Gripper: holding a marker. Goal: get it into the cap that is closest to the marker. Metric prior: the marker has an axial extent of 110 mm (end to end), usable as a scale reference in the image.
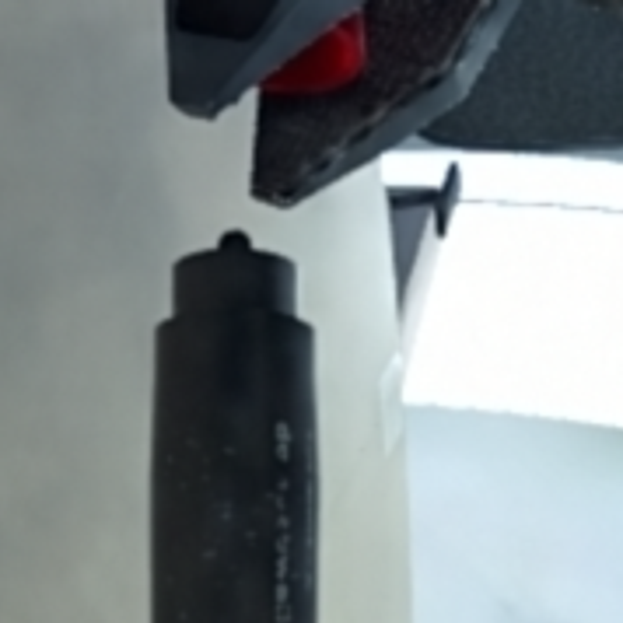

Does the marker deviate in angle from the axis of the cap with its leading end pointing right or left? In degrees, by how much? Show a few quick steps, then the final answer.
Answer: Leading end at x=234, y=229
30 mm back along its center line: x=235, y=479
If it were straight, that would be at x=210, y=478
The difference has a component of 24.8 px right
At about 9.25 px/mm, that's 24.8 / 9.25 = 2.7 mm
Its back end leans asin(2.7 / 30) = 5° that way, so its leading end points left
Final answer: 5° left
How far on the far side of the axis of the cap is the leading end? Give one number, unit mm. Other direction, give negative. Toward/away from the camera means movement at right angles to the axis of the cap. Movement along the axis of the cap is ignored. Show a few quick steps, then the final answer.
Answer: Leading end at x=234, y=229, cap at x=282, y=53
Gap along the axis ≈ 24.2 mm
Pushed straight in, it lands at x=252, y=65
Its miss has a component of 14.7 px away from the camera
Scale that way ≈ 4.33 px/mm
Offset = 14.7 / 4.33 = 3.4 mm
Final answer: 3.4
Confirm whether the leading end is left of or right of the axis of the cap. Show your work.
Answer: Leading end at x=234, y=229, cap at x=282, y=53
Gap along the axis ≈ 24.2 mm
Pushed straight in, it lands at x=252, y=65
Its miss has a component of 28.8 px left
Scale that way ≈ 8.69 px/mm
Offset = 28.8 / 8.69 = 3.3 mm
Final answer: left
